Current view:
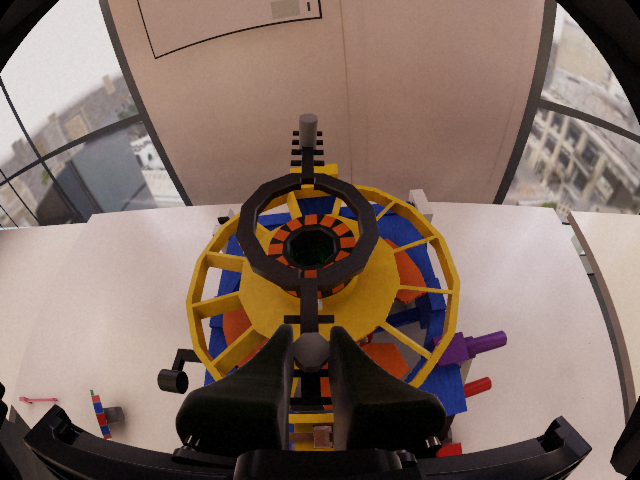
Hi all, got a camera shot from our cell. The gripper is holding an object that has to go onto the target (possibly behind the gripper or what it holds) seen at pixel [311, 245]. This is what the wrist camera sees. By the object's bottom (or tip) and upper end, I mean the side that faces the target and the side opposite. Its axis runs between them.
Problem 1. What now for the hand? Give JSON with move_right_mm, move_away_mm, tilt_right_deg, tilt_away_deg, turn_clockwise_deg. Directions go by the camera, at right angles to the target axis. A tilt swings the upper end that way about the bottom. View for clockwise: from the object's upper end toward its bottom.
{"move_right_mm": 0.0, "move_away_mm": 0.2, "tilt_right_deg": -8, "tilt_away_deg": 8, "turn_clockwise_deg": 0}
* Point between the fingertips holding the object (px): (310, 341)
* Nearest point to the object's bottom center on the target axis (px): (307, 227)
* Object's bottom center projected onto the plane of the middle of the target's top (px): (311, 245)
